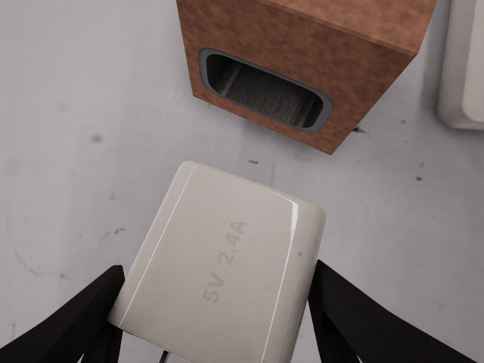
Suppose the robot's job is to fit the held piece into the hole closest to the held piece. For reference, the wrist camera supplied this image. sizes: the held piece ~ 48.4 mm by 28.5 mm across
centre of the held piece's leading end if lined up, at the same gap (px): [211, 187]
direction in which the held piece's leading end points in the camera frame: [0.37, -0.84, 0.40]

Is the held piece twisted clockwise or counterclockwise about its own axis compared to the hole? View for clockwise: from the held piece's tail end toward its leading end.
counterclockwise

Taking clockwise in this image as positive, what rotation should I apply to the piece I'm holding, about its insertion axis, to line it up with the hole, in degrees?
+2°

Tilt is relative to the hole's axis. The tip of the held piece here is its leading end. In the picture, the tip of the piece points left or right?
left

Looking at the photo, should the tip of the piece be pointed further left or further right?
It should be pointed further right.

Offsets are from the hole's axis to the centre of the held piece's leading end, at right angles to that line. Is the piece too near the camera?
Yes

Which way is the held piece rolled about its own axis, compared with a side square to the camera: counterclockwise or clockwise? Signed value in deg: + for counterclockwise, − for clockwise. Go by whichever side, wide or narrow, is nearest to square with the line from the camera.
2
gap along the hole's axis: 46 mm
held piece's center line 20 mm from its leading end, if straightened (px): [223, 250]

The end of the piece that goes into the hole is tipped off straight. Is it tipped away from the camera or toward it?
away

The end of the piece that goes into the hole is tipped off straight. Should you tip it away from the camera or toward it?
toward
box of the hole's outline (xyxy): [206, 54, 323, 127]
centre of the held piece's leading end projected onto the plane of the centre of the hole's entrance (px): [302, 85]
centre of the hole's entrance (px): [260, 93]
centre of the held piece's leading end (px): [250, 194]
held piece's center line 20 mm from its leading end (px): [229, 252]
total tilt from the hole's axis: 8°
